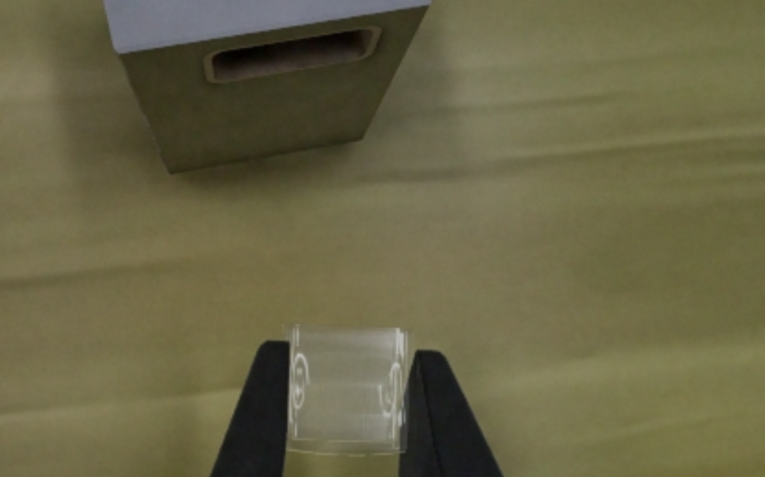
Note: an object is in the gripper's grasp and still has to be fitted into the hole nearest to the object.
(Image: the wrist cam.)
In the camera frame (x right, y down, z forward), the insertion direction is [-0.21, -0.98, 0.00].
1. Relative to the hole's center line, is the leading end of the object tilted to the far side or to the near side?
Far side
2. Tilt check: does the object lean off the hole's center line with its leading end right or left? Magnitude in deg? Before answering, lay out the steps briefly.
Leading end at (347, 329)
10 mm back along its center line: (345, 407)
If it were straight, that would be at (363, 405)
The difference has a component of 18.3 px left
At about 7.82 px/mm, that's 18.3 / 7.82 = 2.3 mm
Its back end leans asin(2.3 / 10) = 13° that way, so its leading end points right
Final answer: 13 deg right
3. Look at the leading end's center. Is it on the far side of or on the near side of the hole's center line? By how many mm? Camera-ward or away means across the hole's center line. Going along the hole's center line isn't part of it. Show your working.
Leading end at (347, 329), hole at (292, 55)
Gap along the axis ≈ 35.8 mm
Pushed straight in, it lands at (289, 58)
Its miss has a component of 2.1 px to the far side
Scale that way ≈ 2.53 px/mm
Offset = 2.1 / 2.53 = 0.8 mm
Final answer: 0.8 mm to the far side
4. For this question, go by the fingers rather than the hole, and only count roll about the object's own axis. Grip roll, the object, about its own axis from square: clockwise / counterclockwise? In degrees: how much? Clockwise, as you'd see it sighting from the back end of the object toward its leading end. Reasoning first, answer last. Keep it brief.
Across its leading end, its midline runs from (282, 327) to (411, 332)
Square in the fingers, that would run from (282, 326) to (411, 332)
So it's rolled about 0°
Final answer: 0 deg
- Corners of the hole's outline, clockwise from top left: (210, 53), (375, 26), (364, 57), (214, 82)
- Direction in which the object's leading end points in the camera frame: [0.02, -0.99, 0.17]
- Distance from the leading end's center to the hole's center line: 0.9 mm
